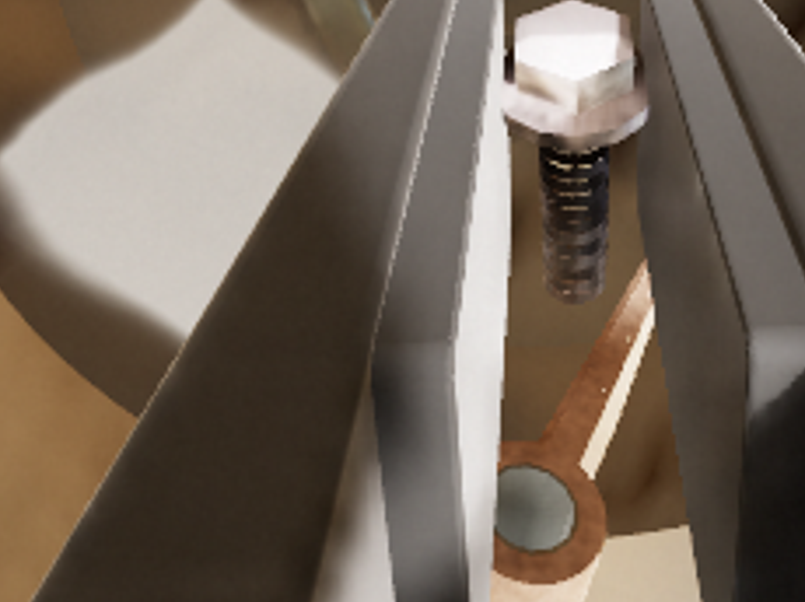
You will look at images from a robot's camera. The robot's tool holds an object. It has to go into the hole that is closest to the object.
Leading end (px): (574, 282)
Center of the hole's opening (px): (530, 506)
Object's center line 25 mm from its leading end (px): (573, 64)
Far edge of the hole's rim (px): (541, 470)
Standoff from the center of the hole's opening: 25 mm
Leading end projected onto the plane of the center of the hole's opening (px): (511, 481)
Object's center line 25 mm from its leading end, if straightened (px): (653, 37)

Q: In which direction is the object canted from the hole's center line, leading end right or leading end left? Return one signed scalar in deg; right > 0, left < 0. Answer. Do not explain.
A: 11

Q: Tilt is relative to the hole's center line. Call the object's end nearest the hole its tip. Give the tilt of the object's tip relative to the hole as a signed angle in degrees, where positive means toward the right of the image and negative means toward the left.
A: +11°

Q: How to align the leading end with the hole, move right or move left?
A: Right

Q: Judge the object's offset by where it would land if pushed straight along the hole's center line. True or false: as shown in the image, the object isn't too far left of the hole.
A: False

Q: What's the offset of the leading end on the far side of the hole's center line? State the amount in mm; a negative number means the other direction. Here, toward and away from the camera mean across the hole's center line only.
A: 2

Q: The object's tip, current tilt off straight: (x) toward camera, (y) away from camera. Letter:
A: y

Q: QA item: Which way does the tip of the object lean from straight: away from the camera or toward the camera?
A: The tip leans 16° away from the camera.
